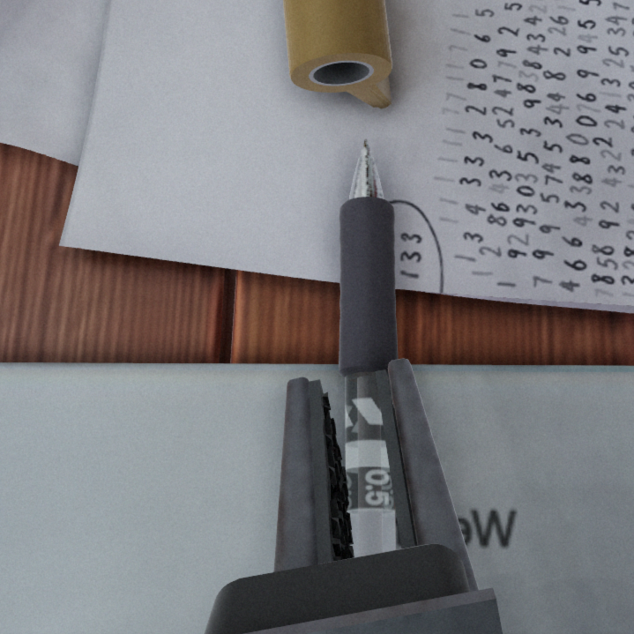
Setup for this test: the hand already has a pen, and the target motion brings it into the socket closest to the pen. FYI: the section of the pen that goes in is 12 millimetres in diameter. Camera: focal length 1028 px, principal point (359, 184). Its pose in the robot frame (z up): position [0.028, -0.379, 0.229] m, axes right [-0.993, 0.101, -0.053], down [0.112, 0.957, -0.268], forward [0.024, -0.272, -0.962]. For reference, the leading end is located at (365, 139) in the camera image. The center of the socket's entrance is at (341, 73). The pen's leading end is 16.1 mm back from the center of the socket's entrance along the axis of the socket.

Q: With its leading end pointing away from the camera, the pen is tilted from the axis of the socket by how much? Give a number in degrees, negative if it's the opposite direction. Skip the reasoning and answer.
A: 8

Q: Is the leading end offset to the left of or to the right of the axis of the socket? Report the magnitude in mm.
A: Right, 3.9 mm

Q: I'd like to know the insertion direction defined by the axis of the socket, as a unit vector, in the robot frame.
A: [0.00, -1.00, 0.00]

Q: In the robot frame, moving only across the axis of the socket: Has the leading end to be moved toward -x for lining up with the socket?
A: No

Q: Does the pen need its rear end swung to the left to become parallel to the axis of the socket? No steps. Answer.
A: No

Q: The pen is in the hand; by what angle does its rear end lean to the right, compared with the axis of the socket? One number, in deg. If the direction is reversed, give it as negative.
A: -5

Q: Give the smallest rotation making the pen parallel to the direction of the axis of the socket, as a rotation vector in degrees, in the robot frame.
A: [-8, 0, 5]

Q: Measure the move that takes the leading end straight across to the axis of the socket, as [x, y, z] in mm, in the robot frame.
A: [3.9, 0.0, 0.0]
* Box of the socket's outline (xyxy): [313, 62, 369, 84]
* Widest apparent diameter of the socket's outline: 56 px
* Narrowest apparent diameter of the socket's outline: 21 px
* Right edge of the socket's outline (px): (369, 70)
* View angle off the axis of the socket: 68°
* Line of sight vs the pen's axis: 64°
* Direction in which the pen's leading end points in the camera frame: [-0.01, -0.92, 0.40]
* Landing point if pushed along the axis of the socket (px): (358, 71)
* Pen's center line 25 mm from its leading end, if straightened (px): (377, 248)
